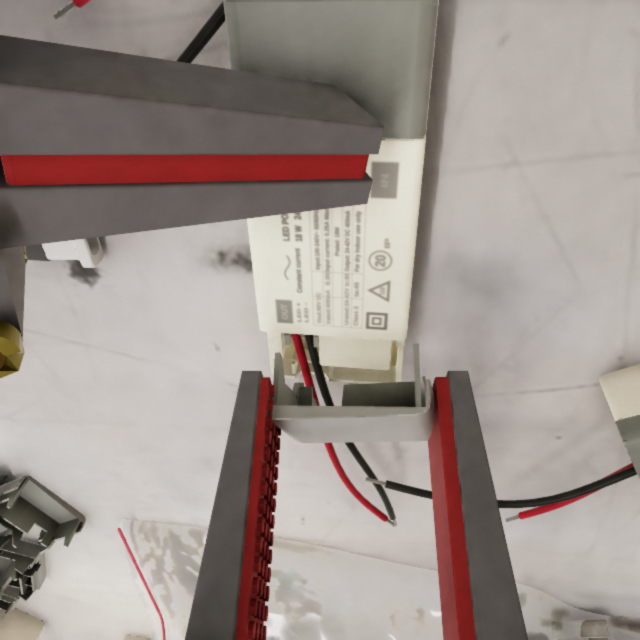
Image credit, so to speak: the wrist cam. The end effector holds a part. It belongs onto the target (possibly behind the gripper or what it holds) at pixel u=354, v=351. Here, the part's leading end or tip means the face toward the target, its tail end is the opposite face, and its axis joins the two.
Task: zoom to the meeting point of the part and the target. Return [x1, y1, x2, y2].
[200, 210, 450, 460]
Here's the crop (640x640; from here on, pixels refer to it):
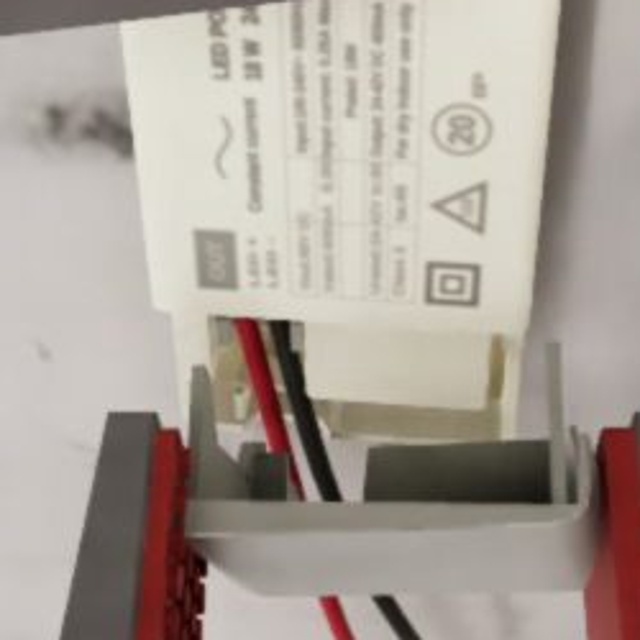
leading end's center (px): (393, 394)
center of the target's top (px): (396, 362)
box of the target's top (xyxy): [301, 310, 493, 413]
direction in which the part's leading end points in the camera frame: [0.04, -0.90, 0.43]
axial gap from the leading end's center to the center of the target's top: 9 mm
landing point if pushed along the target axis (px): (399, 339)
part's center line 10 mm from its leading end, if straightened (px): (384, 464)
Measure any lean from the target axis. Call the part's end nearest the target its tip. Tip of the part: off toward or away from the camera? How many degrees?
Toward, 27°
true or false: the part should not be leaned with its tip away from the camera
false
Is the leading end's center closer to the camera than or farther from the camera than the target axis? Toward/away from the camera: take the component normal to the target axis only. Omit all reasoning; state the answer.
closer
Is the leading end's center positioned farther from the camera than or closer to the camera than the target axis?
closer
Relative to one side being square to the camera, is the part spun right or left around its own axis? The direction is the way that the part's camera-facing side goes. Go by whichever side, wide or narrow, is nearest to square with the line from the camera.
left
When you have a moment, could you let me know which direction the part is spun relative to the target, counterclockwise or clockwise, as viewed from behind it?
Counterclockwise
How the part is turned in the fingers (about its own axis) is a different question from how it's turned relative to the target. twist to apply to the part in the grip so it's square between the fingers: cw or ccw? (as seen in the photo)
cw
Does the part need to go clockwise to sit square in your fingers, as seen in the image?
Yes
